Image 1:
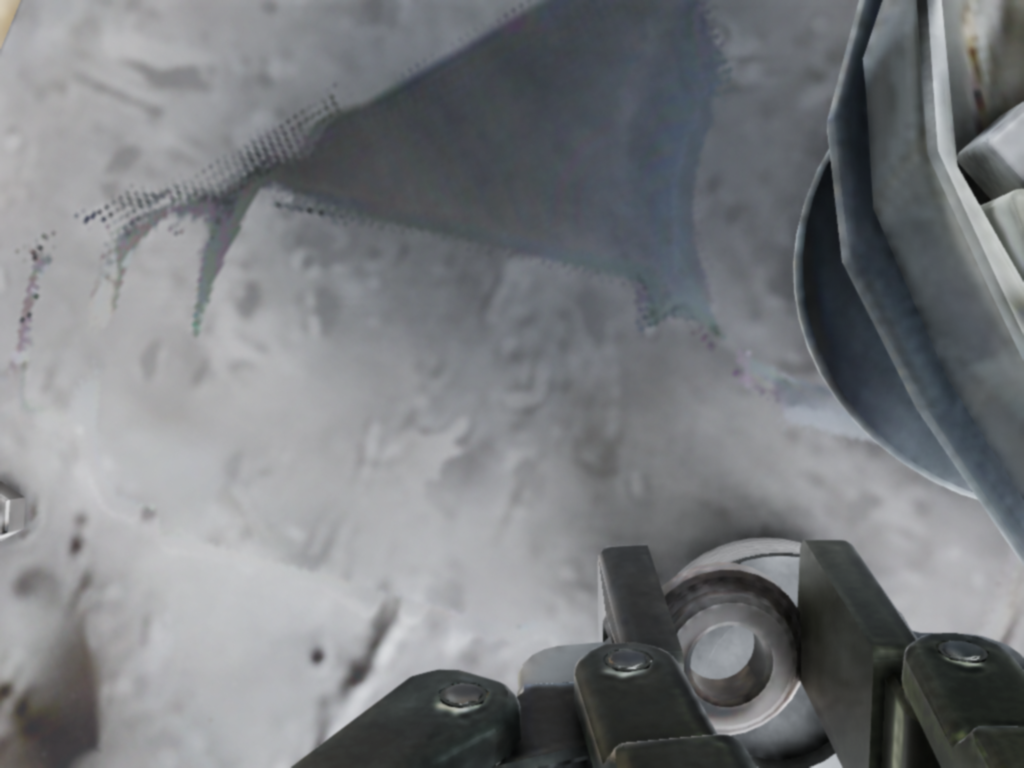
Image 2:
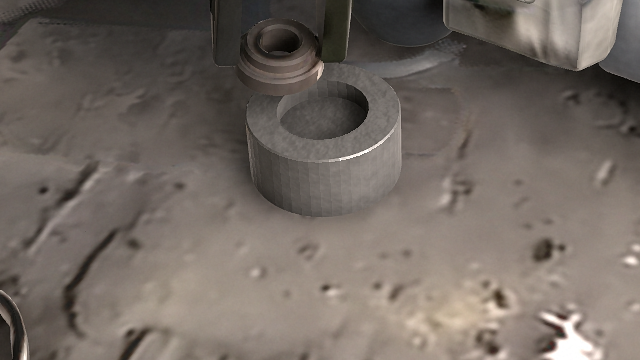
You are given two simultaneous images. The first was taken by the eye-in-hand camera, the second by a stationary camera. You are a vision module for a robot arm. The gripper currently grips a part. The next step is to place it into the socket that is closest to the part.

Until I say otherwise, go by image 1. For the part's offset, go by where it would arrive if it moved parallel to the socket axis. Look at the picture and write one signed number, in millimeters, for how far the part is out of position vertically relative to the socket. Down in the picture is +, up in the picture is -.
-9.3 mm

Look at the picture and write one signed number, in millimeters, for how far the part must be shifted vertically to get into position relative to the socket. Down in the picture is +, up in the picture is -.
+9.3 mm

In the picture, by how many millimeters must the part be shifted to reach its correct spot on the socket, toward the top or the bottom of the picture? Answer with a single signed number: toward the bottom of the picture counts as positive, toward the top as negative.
+9.3 mm

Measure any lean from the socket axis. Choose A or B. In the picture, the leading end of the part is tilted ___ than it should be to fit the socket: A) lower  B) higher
B

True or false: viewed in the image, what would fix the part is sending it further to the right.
True

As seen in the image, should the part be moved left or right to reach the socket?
Right

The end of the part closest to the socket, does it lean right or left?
It leans left.

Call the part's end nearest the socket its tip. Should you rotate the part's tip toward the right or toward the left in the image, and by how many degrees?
Toward the right, 5°
